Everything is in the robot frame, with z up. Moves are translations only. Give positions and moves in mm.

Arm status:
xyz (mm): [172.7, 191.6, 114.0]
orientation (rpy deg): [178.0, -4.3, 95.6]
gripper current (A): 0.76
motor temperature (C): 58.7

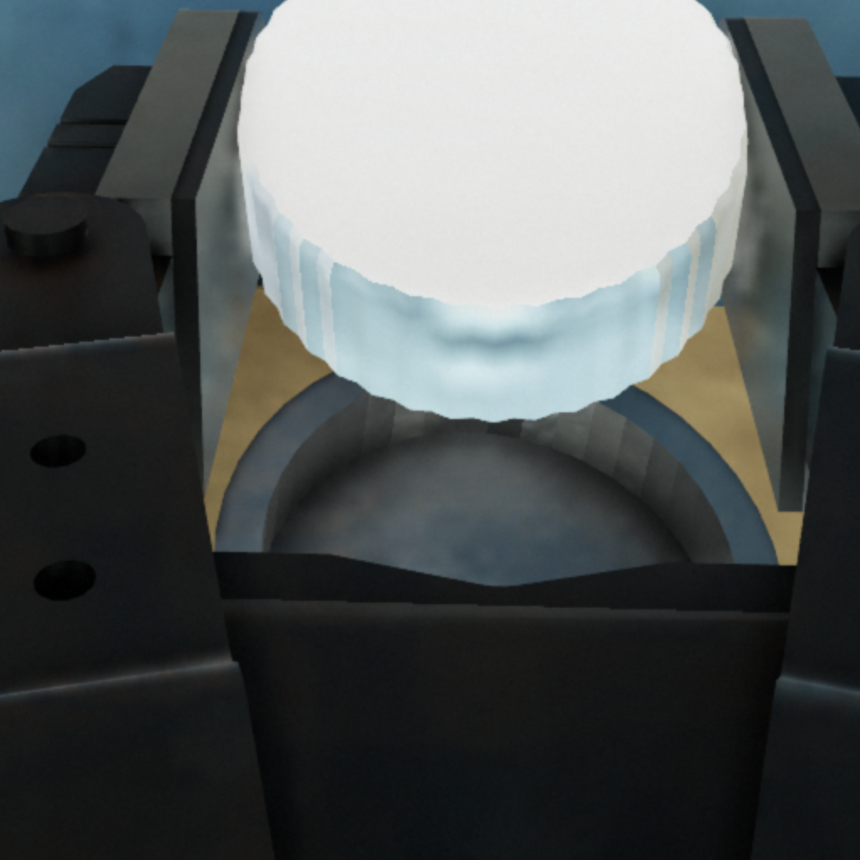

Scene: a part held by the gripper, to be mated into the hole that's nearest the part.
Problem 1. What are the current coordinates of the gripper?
[172.7, 191.6, 114.0]
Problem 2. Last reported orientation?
[178.0, -4.3, 95.6]
